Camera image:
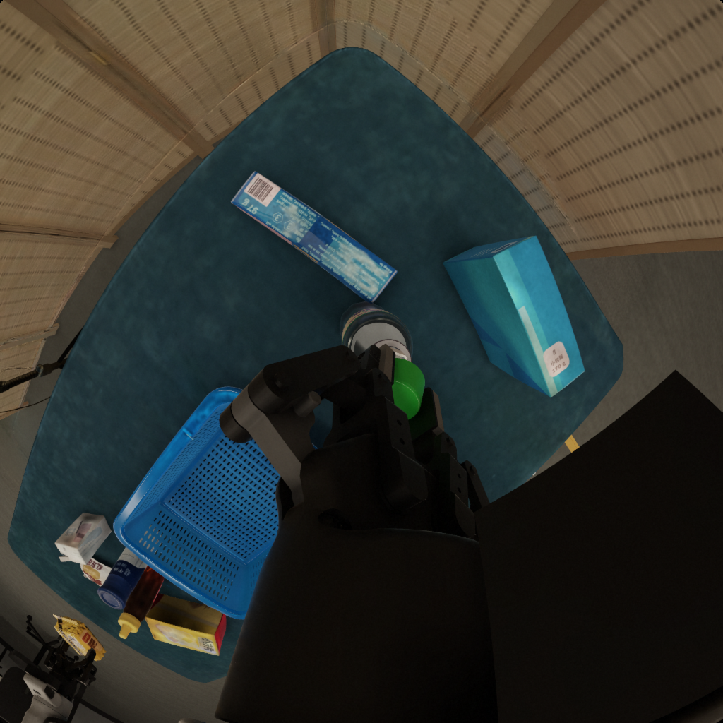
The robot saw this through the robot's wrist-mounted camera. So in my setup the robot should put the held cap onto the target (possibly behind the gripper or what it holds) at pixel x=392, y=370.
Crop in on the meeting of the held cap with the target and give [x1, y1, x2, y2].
[360, 320, 470, 430]
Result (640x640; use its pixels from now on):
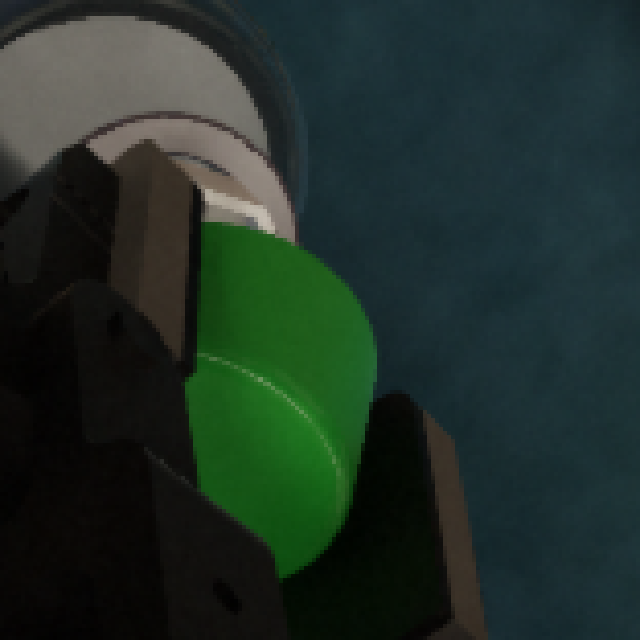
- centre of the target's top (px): (189, 292)
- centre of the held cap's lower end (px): (220, 351)
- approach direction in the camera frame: [-0.07, -0.23, 0.97]
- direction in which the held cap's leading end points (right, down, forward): [0.26, -0.57, 0.78]
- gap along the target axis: 32 mm
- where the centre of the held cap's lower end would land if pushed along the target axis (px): (171, 271)
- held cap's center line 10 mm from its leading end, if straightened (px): (239, 381)
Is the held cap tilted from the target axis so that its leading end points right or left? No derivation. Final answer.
right
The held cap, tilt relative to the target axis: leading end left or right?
right
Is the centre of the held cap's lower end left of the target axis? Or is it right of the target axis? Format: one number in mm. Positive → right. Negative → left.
-2
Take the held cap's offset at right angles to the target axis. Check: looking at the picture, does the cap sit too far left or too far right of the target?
Too far left
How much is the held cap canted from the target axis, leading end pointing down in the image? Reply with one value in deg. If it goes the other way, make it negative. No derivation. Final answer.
-22
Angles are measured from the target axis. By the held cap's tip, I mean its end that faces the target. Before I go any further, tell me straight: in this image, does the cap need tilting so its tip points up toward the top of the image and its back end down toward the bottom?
No
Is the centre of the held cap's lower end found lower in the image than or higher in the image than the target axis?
higher
